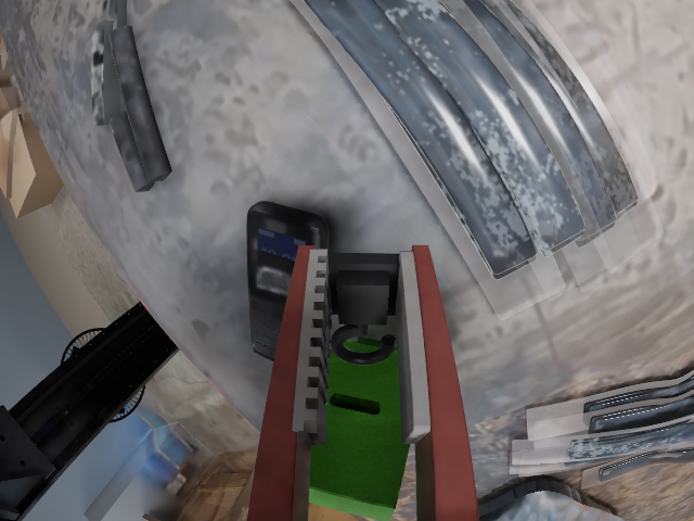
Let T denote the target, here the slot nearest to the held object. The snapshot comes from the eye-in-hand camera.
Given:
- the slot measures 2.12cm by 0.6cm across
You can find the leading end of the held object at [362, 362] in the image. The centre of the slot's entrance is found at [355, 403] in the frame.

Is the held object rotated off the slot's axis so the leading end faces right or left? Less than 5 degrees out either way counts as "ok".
ok

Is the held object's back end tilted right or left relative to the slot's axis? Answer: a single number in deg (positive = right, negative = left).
+1

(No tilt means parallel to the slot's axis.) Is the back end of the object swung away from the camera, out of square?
No

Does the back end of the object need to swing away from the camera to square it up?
Yes

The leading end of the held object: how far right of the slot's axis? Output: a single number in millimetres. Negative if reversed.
+3

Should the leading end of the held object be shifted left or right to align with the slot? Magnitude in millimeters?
Left, 3 mm

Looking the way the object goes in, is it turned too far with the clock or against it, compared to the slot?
Against it

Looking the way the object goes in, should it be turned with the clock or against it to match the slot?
With it

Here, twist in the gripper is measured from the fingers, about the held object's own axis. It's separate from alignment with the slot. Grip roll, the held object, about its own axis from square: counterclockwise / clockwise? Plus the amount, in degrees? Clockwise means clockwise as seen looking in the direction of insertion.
Clockwise, 2 degrees
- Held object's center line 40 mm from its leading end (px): [363, 271]
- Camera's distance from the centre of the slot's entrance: 13.6 cm
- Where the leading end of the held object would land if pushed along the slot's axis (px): [363, 403]
